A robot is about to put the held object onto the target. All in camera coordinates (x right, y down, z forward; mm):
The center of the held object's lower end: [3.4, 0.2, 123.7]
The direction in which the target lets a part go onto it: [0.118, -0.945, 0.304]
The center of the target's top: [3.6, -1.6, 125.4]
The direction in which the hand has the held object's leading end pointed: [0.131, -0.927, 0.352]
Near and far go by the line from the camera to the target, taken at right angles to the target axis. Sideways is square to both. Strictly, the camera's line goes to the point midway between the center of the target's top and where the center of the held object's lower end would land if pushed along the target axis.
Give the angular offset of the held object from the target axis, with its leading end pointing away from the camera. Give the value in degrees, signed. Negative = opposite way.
3
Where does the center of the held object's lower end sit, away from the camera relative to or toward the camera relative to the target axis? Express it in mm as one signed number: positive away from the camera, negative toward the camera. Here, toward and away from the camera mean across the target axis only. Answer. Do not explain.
-1.1
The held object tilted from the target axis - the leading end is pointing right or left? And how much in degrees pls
1° right
